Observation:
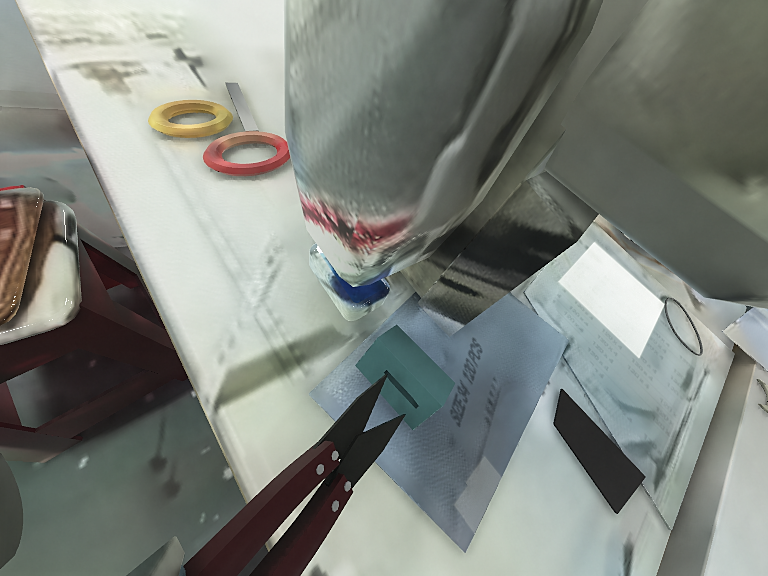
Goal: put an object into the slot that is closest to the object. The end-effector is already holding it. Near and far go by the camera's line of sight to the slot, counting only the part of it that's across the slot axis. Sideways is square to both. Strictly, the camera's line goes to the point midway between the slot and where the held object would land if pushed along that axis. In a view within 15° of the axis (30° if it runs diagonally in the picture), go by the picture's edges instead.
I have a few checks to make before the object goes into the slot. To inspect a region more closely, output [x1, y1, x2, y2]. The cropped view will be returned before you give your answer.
[240, 300, 510, 570]
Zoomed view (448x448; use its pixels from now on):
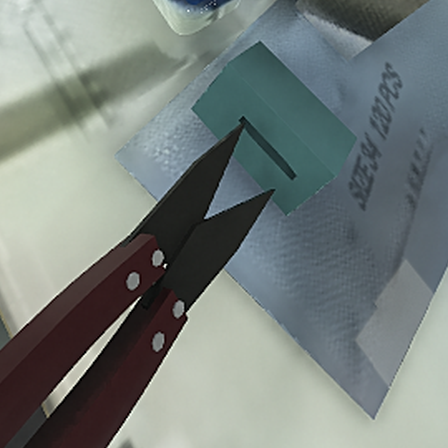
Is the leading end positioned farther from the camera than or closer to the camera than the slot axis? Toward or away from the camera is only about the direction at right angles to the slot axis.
Closer
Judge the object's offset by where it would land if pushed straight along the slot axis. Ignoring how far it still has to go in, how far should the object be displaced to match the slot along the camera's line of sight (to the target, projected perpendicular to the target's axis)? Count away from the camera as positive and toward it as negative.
+6.9 mm
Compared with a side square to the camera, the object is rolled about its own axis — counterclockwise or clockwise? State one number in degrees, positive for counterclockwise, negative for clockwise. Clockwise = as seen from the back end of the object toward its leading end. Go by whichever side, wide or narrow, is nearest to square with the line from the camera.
-31
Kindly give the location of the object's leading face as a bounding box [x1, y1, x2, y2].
[241, 122, 275, 189]
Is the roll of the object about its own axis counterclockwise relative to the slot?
No
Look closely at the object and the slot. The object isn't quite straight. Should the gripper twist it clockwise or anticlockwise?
anticlockwise
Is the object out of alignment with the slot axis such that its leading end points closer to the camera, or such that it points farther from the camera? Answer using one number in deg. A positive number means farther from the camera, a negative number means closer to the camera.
-5
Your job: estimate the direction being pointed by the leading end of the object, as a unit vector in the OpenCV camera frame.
[0.54, -0.27, 0.80]
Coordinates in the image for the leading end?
(258, 155)
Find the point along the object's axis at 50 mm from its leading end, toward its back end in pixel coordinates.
(137, 298)
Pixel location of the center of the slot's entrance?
(267, 148)
